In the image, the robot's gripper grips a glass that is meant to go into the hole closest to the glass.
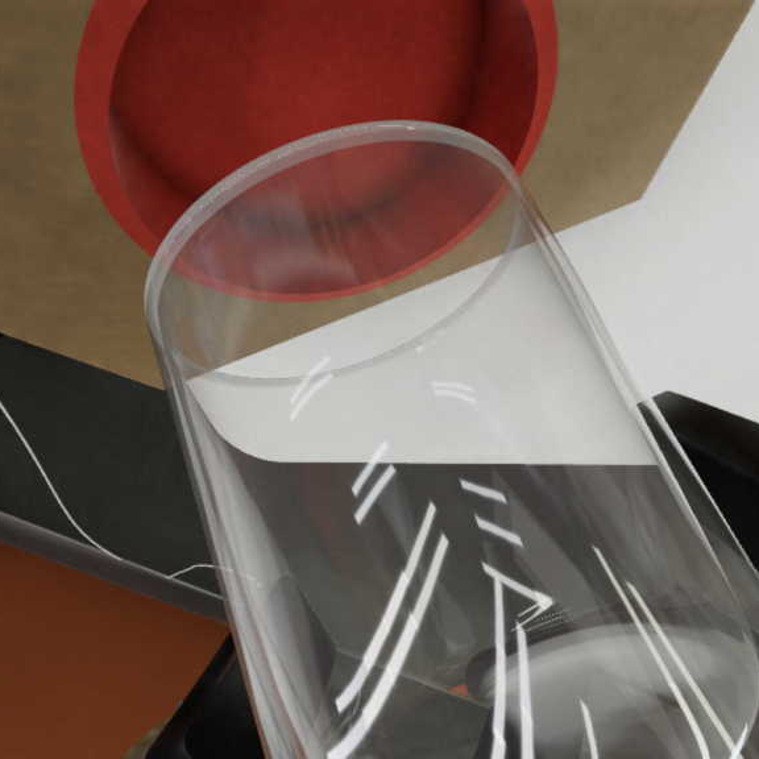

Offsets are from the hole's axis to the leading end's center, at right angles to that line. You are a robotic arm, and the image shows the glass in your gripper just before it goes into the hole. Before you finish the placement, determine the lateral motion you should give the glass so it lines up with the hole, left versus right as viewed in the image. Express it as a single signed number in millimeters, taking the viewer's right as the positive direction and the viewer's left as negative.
+8 mm

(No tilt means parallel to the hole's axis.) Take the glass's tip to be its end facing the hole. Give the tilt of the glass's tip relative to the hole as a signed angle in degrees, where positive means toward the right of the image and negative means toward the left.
-3°

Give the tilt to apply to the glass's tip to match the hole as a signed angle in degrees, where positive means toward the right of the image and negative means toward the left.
+3°

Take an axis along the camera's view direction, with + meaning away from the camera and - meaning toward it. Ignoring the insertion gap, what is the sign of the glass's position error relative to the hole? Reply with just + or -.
+

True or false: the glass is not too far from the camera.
False

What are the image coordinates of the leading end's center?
(355, 291)

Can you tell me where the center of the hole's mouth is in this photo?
(351, 177)

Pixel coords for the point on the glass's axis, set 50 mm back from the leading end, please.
(447, 504)

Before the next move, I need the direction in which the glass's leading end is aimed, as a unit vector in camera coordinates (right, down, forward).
[-0.39, -0.87, 0.30]

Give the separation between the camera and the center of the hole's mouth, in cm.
9.9 cm

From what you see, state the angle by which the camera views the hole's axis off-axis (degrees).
46°

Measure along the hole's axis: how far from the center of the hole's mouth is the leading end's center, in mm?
18 mm

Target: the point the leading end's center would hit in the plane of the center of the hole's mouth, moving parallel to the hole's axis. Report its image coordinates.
(332, 228)

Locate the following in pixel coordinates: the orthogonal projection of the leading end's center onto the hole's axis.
(379, 245)
